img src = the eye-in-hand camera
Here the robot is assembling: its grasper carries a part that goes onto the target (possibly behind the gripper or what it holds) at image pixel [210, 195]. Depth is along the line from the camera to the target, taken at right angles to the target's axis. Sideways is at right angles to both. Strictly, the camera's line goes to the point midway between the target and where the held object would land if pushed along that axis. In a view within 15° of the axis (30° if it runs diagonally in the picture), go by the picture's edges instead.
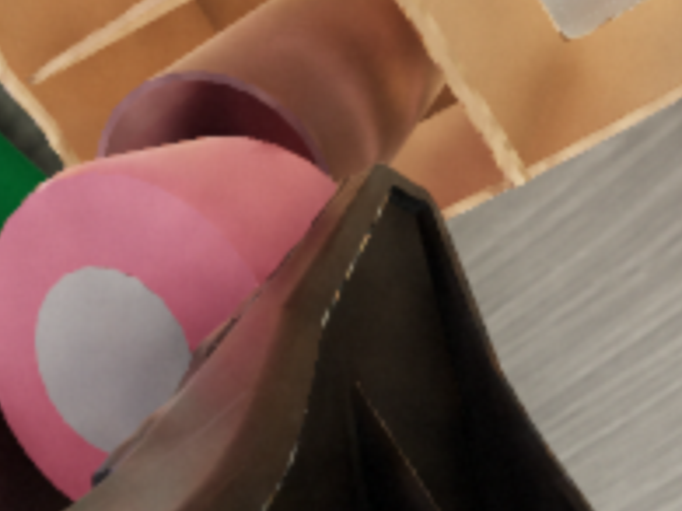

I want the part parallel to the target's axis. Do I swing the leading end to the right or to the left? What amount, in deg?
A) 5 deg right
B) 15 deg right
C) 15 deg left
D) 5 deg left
C
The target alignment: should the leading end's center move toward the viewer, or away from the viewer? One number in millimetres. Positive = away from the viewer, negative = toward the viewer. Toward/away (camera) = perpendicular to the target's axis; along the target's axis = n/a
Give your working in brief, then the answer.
Leading end at [237, 308], target at [210, 195]
Gap along the axis ≈ 32.8 mm
Pushed straight on, it lands at [319, 205]
Its miss has a component of 65.2 px toward the viewer
Scale that way ≈ 5.47 px/mm
Offset = 65.2 / 5.47 = 11.9 mm
Answer: 11.9
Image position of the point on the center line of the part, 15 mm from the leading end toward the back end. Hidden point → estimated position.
[166, 340]
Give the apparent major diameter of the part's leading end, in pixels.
346
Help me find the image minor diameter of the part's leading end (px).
286
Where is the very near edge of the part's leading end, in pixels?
[349, 196]
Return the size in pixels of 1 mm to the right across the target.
6.3
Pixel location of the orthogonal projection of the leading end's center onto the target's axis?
[110, 289]
